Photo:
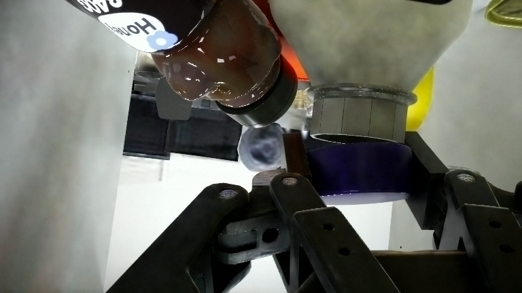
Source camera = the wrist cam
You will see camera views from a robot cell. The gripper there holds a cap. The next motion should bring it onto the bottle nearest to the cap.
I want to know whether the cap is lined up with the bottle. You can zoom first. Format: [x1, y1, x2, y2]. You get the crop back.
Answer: [270, 80, 470, 280]
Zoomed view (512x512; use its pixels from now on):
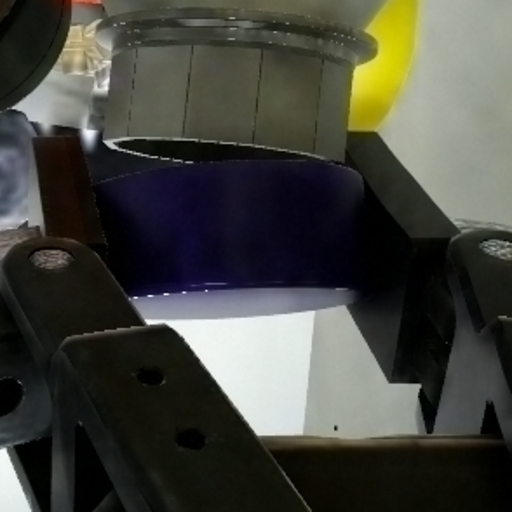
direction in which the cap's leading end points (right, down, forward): [-0.02, -0.97, 0.24]
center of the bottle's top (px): (220, 155)
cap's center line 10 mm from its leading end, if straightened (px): (207, 258)

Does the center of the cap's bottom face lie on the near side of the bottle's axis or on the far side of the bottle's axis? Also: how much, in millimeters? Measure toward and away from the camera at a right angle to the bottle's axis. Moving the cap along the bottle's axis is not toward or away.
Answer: Can't tell exactly from this view: probably between 6.0 mm to the near side and 5.0 mm to the far side. A closer look or another angle would help.
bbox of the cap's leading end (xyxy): [75, 155, 362, 217]
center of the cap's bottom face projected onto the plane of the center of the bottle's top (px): (218, 153)
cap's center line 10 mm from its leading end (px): (219, 258)

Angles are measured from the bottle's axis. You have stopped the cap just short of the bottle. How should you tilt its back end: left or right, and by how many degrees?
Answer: Left, 9.6°

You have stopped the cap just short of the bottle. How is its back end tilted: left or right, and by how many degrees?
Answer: Right, 9.6°

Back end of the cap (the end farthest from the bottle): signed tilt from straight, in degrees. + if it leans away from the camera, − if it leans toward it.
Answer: -8.4°

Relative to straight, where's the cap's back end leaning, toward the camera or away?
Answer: It's leaning toward the camera.
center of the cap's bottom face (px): (214, 190)
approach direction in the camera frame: [0.12, -0.99, 0.06]
